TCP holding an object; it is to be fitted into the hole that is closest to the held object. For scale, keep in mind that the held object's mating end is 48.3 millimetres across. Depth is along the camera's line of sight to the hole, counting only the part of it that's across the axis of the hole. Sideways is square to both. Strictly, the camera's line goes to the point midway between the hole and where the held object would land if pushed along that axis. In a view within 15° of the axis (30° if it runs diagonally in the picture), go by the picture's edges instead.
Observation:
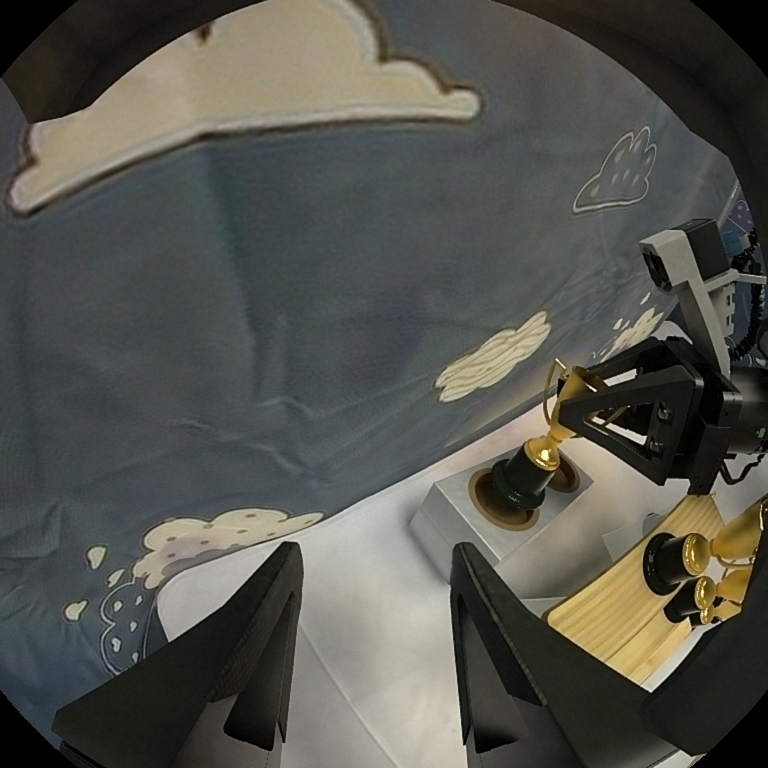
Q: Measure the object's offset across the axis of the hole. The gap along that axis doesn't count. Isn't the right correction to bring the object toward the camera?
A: Yes

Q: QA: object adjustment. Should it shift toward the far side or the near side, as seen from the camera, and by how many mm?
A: Near side, 3.8 mm

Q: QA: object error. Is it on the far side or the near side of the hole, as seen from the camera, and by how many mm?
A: Far side, 3.8 mm

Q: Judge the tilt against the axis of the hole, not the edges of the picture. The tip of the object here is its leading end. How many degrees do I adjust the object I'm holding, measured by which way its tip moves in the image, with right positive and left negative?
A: 2°

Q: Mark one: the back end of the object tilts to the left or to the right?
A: right

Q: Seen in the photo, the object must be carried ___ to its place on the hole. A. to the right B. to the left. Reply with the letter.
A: B
